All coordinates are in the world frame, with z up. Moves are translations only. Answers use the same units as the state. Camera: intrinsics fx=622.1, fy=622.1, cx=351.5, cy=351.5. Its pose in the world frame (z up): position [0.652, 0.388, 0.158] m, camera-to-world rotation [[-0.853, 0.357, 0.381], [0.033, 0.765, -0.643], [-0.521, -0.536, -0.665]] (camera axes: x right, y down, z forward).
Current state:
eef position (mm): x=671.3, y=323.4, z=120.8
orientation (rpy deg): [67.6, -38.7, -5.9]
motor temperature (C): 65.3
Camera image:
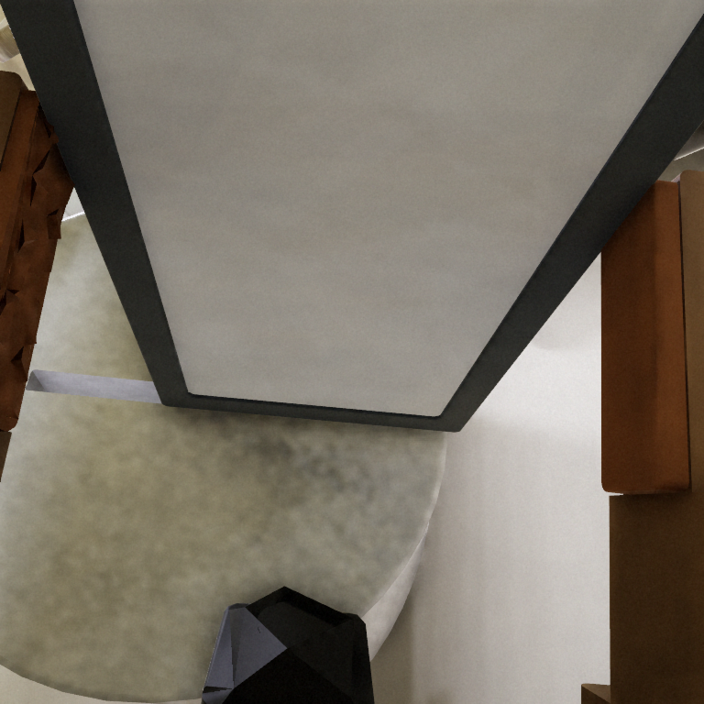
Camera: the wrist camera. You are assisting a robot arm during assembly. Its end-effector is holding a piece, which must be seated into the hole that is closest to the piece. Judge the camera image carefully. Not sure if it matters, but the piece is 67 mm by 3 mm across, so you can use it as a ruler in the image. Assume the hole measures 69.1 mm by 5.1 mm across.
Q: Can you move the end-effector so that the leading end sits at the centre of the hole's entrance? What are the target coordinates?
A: x=694.1, y=319.3, z=137.9
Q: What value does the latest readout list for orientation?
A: [67.6, -38.7, -5.9]
